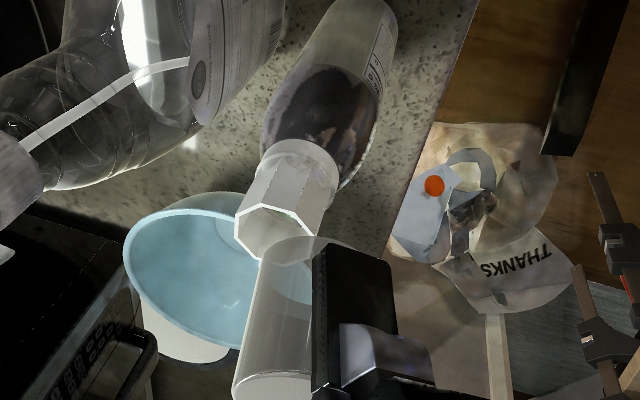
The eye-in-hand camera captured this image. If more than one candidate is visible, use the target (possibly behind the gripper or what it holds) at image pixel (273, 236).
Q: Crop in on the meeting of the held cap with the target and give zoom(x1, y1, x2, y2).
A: zoom(150, 40, 510, 400)
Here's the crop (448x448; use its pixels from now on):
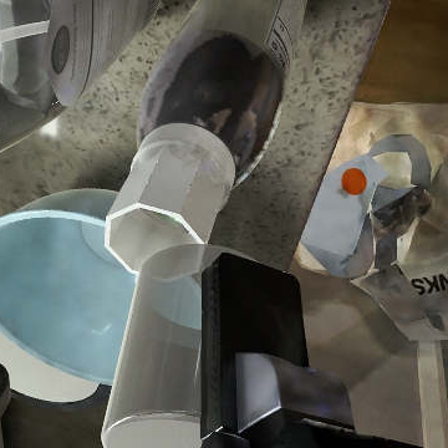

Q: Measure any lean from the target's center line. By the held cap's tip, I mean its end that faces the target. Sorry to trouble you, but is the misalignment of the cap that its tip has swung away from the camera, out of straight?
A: No

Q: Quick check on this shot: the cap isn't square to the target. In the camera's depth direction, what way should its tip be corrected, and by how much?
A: Away from the camera, 2°

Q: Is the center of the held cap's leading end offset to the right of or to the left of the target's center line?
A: right

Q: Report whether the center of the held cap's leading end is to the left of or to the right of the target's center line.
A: right

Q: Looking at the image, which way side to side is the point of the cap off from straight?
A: Left

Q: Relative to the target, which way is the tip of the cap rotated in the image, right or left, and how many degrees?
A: Left, 6 degrees

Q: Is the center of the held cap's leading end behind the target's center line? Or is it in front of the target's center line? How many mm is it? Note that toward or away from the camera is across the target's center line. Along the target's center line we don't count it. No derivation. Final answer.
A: 7 mm in front

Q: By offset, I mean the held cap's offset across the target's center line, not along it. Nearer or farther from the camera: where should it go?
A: farther
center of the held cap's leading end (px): [207, 292]
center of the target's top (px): [153, 245]
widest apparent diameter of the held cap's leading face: 143 px
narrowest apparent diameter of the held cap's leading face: 88 px
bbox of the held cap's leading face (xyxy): [137, 244, 278, 333]
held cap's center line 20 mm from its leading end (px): [196, 363]
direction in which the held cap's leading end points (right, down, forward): [0.11, -0.68, 0.72]
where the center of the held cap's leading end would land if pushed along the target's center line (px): [219, 250]
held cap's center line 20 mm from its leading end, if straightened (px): [188, 358]
